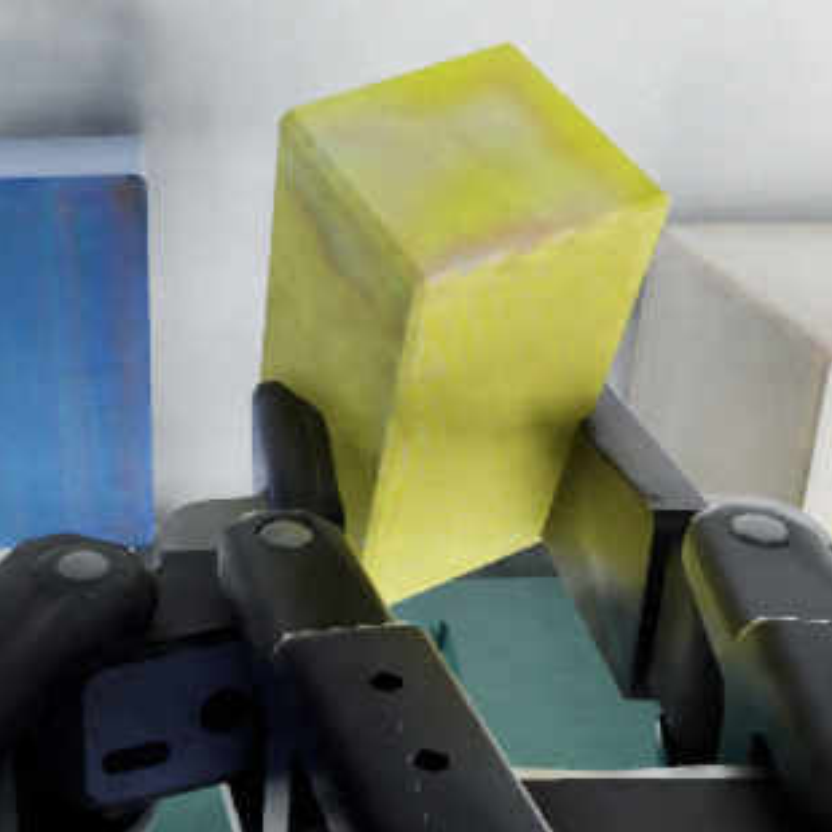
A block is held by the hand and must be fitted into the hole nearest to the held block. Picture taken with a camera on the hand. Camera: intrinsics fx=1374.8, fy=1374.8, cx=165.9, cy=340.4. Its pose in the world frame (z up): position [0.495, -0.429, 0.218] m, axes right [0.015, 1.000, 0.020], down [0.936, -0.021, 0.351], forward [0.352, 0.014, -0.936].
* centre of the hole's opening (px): [362, 696]
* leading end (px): [396, 497]
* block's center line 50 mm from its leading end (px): [454, 220]
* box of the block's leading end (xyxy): [251, 386, 550, 623]
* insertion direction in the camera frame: [0.01, 0.83, 0.56]
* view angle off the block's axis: 36°
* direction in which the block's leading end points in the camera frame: [0.01, 0.66, 0.75]
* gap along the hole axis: 38 mm
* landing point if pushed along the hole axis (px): [375, 695]

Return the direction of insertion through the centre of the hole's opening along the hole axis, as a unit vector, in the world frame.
[0.97, 0.00, -0.23]

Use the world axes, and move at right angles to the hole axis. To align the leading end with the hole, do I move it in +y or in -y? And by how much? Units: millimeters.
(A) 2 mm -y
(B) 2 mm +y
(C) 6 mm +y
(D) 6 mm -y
A

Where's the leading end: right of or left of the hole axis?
right

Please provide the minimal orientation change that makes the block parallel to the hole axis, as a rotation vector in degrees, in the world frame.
[0, -15, 0]

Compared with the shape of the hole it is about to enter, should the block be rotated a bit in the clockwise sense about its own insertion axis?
Yes

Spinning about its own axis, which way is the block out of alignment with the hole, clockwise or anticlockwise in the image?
It's out anticlockwise.

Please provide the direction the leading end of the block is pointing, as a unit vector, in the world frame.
[0.88, 0.01, -0.48]

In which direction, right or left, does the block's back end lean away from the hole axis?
right

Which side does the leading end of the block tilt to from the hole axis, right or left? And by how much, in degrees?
left, 3°

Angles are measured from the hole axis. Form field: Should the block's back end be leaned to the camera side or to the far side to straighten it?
The back end should be leaned 15° to the far side.

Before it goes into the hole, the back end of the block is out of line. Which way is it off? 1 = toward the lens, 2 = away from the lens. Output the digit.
1
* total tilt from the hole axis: 15°
